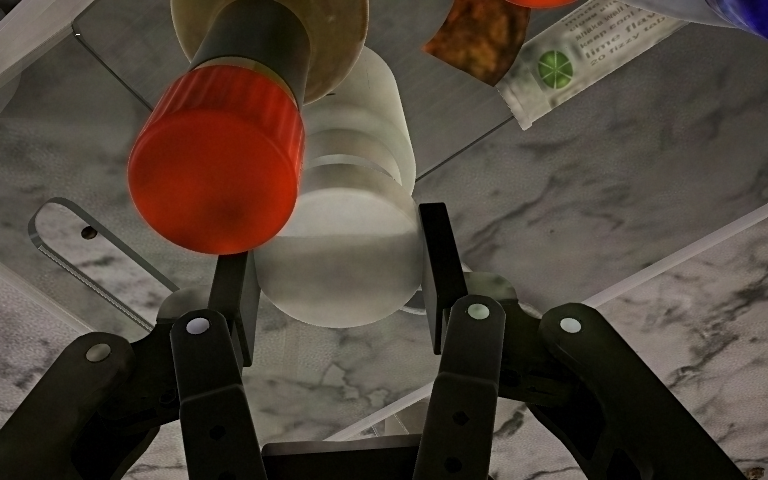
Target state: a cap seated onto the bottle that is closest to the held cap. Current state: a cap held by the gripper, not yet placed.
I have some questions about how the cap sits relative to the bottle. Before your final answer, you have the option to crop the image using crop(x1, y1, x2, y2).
crop(240, 20, 550, 330)
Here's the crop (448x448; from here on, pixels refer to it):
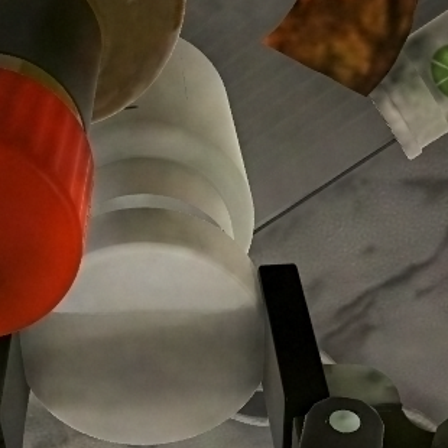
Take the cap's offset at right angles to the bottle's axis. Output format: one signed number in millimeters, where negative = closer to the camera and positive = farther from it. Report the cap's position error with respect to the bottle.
-3
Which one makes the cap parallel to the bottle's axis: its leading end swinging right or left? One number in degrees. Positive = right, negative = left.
0
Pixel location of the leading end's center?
[144, 312]
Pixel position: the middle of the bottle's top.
[144, 279]
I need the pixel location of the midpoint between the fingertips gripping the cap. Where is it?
[144, 305]
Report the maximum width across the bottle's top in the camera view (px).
191 px
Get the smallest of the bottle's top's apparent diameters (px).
160 px
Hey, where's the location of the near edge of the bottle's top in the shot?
[143, 193]
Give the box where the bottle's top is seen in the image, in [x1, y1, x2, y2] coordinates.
[48, 194, 239, 355]
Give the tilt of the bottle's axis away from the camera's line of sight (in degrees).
32°
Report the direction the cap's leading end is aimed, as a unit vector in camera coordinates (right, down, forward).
[-0.07, -0.57, 0.82]
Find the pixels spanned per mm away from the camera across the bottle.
4.0
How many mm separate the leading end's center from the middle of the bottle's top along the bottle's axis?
17 mm
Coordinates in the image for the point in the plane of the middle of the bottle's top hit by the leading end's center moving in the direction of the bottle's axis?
[144, 266]
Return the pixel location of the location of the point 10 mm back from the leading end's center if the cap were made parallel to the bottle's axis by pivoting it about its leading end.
[145, 342]
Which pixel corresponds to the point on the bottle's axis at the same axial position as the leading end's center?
[145, 325]
